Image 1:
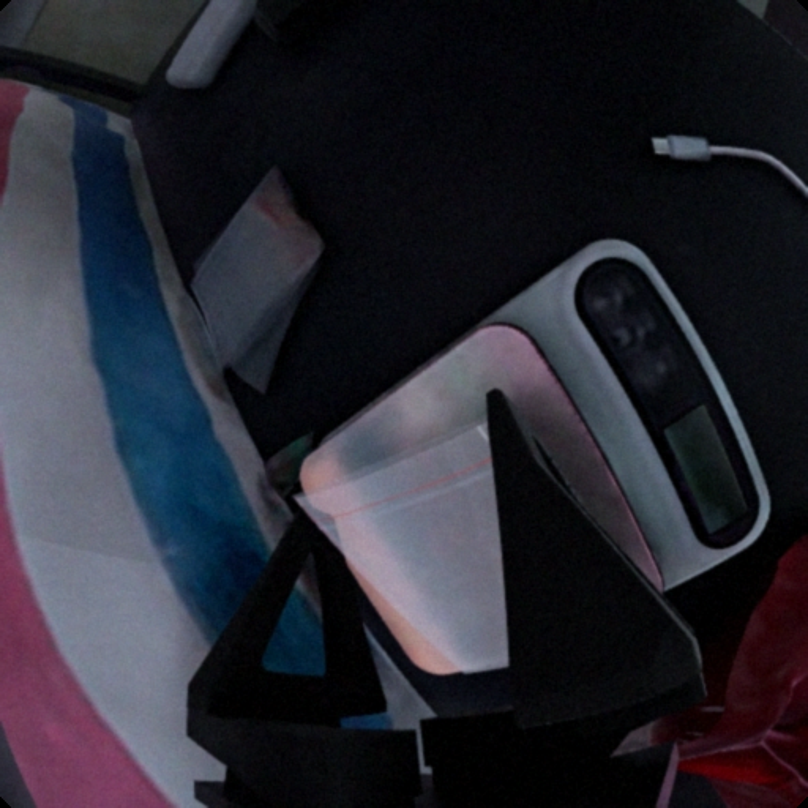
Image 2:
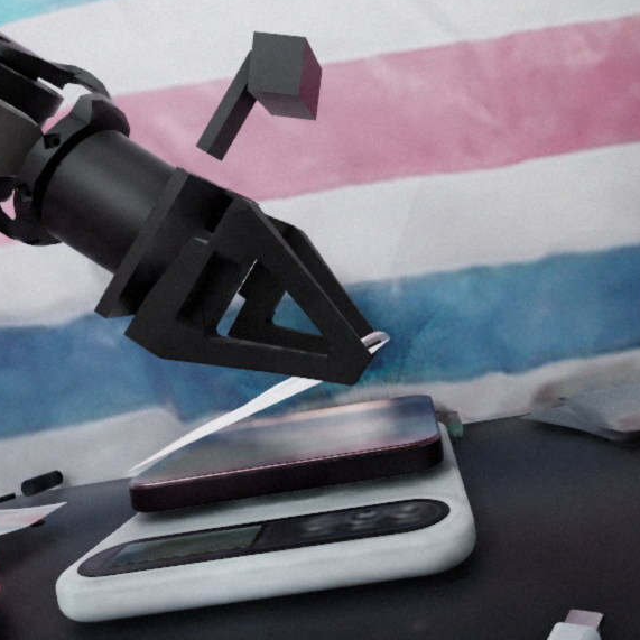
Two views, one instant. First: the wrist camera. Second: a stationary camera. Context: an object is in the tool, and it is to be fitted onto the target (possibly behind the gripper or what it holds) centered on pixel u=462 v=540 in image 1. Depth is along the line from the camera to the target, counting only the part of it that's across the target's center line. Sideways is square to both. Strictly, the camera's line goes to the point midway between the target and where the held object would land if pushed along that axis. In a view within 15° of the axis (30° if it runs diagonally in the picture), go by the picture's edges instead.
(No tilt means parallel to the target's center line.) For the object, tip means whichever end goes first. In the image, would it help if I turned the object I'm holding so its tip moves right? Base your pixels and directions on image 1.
Yes
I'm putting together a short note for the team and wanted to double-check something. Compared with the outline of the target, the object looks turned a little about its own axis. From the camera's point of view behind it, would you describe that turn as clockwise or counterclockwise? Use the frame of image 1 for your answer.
Clockwise
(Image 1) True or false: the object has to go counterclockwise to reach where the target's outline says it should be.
True.
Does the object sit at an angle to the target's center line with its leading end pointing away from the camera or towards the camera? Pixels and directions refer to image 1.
Towards
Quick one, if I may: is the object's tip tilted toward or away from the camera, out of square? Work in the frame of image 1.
Toward
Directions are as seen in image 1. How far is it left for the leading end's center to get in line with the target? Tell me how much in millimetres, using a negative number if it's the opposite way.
12.1
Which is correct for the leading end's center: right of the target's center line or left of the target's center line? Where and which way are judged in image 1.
Right
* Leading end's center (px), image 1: (476, 578)
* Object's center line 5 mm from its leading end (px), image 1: (474, 588)
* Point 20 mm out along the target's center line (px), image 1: (443, 565)
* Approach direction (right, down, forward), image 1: [0.45, -0.13, 0.88]
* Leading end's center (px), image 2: (273, 398)
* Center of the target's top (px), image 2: (303, 430)
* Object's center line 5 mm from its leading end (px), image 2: (269, 388)
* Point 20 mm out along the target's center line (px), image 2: (296, 389)
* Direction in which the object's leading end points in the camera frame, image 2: [0.43, 0.90, 0.01]
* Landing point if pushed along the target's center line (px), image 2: (280, 437)
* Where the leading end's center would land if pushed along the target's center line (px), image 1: (490, 553)
